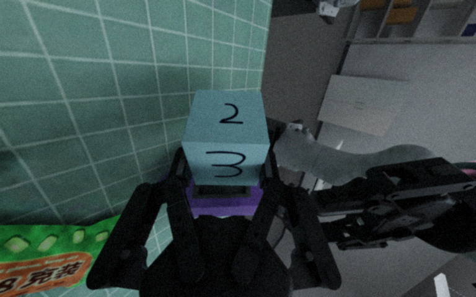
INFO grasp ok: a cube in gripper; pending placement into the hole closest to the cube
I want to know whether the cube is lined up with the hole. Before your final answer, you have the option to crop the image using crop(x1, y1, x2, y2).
crop(130, 100, 310, 280)
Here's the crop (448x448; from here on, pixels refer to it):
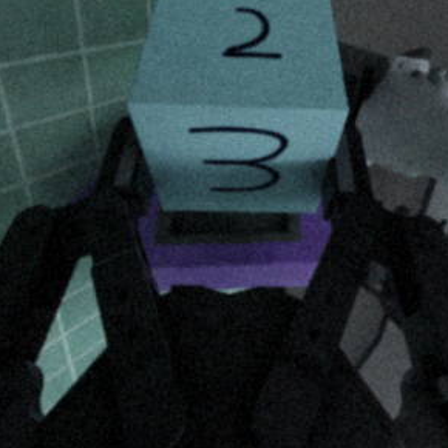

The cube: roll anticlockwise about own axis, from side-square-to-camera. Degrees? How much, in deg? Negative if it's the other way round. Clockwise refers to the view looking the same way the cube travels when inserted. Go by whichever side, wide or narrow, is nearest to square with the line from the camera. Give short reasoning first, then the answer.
Across its leading end, its midline runs from (174, 143) to (309, 146)
Square to the camera, that would run from (174, 144) to (309, 144)
So it's rolled about 2° clockwise
So: -2

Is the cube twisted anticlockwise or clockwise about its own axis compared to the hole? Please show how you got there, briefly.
Across its leading end, its midline runs from (174, 143) to (309, 146)
Matched to the hole, that would run from (174, 144) to (309, 144)
So it's rolled about 2° clockwise
So: Clockwise

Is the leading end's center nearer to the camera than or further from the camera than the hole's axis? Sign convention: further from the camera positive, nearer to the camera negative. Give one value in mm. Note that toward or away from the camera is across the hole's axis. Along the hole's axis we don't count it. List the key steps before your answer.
Leading end at (242, 144), hole at (230, 175)
Gap along the axis ≈ 49.1 mm
Pushed straight in, it lands at (244, 196)
Its miss has a component of 21.7 px nearer to the camera
Scale that way ≈ 1.47 px/mm
Offset = 21.7 / 1.47 = 14.8 mm
So: -14.8

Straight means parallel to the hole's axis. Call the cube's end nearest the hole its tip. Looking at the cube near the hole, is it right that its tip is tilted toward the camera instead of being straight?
No

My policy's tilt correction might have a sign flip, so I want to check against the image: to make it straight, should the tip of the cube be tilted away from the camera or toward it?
The tip should be tilted toward the camera.

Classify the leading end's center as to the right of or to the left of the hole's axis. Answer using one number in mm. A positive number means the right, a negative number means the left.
7.7
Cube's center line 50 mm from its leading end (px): (242, 69)
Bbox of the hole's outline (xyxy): [164, 127, 291, 234]
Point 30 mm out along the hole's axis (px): (227, 145)
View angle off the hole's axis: 33 deg
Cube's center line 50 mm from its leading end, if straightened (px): (240, 66)
